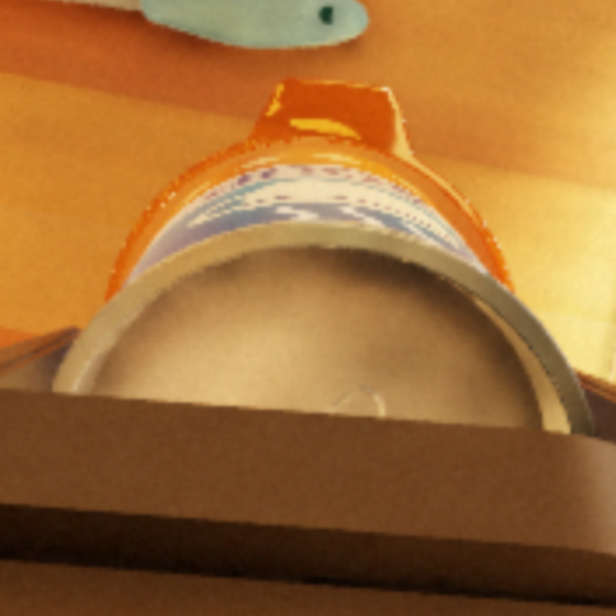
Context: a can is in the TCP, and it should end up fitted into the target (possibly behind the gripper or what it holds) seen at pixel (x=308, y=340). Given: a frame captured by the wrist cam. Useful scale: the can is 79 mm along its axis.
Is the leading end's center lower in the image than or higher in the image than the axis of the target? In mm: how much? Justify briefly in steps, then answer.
Leading end at (304, 317), target at (308, 340)
Gap along the axis ≈ 8.9 mm
Pushed straight in, it lands at (303, 314)
Its miss has a component of 26.7 px up in the image
Scale that way ≈ 4.94 px/mm
Offset = 26.7 / 4.94 = 5.4 mm
Final answer: higher, 5.4 mm

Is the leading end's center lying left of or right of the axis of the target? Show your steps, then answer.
Leading end at (304, 317), target at (308, 340)
Gap along the axis ≈ 8.9 mm
Pushed straight in, it lands at (303, 314)
Its miss has a component of 5.3 px left
Scale that way ≈ 4.97 px/mm
Offset = 5.3 / 4.97 = 1.1 mm
Final answer: left

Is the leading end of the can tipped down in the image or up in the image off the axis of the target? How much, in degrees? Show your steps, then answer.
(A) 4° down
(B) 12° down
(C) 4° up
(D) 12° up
Leading end at (304, 317)
30 mm back along its center line: (306, 368)
If it were straight, that would be at (309, 331)
The difference has a component of 36.9 px down in the image
At about 6.07 px/mm, that's 36.9 / 6.07 = 6.1 mm
Its back end leans asin(6.1 / 30) = 12° that way, so its leading end points up in the image
Final answer: D
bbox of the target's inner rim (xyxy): [110, 141, 509, 536]
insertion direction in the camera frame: [0.03, -0.06, 1.00]
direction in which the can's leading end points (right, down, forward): [0.04, -0.27, 0.96]
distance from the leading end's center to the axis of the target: 5.5 mm
